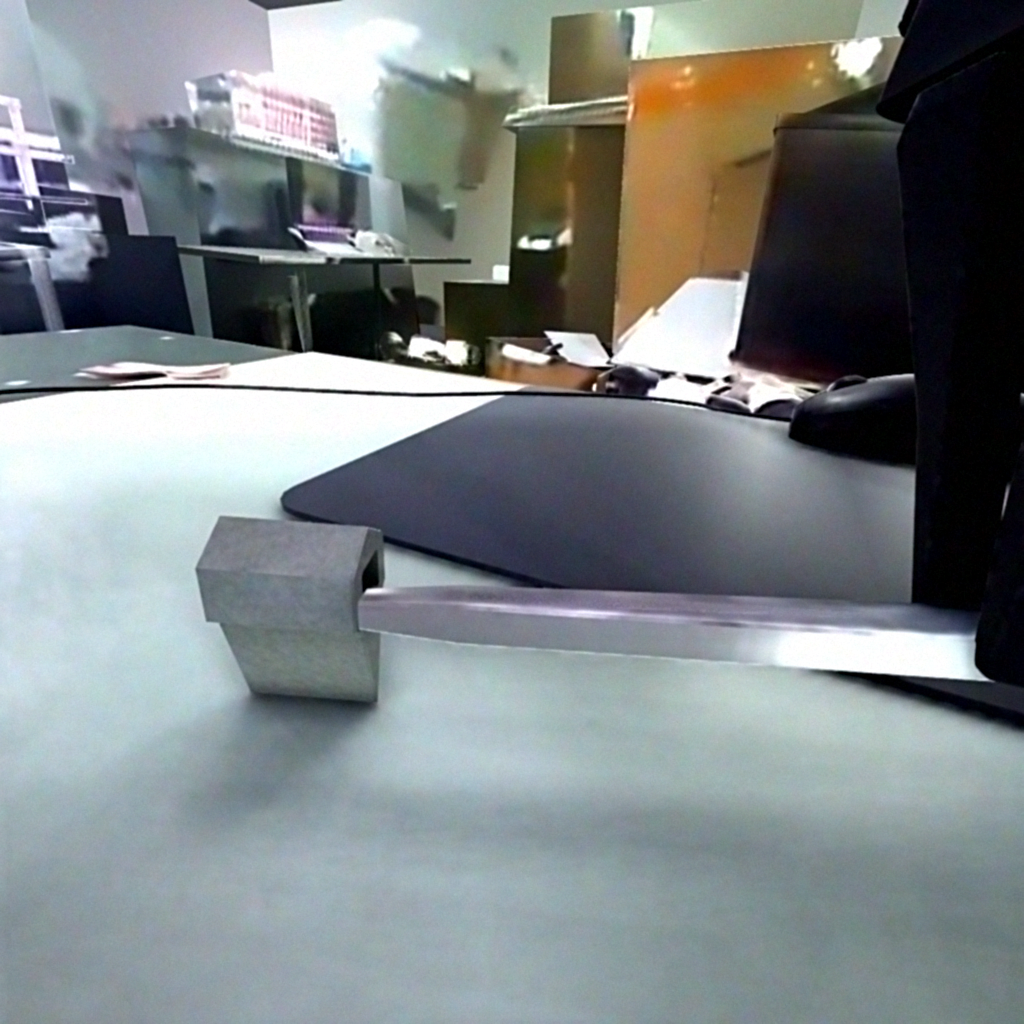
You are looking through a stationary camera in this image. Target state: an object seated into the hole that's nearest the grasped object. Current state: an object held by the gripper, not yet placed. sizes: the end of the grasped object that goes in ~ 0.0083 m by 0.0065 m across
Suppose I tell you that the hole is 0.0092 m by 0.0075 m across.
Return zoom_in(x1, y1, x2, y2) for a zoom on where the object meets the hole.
zoom_in(210, 460, 500, 750)
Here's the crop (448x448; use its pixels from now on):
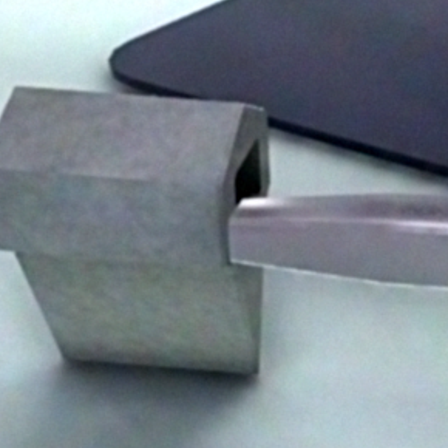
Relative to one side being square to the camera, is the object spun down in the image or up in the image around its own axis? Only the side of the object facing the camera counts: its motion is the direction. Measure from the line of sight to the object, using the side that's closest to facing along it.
down
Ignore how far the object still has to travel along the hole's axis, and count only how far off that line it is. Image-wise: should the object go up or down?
Up
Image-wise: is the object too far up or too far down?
Too far down
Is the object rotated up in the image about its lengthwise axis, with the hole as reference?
yes
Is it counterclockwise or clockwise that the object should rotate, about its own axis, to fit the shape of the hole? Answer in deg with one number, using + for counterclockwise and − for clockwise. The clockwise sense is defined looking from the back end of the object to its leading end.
+9
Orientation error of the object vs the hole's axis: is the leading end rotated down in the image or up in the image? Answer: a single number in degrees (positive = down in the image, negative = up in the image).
+1
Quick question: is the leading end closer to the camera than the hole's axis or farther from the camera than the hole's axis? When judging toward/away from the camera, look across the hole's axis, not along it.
closer
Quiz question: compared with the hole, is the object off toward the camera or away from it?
Toward it
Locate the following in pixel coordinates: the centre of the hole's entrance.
[248, 184]
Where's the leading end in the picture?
[236, 229]
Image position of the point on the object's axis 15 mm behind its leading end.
[381, 237]
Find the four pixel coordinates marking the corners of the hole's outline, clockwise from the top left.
[258, 134], [261, 190], [238, 236], [234, 176]
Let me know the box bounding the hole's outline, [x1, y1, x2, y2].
[234, 134, 261, 236]
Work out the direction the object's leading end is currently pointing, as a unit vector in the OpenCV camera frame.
[-1.00, -0.05, 0.03]
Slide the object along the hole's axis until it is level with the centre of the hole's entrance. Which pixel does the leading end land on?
[227, 228]
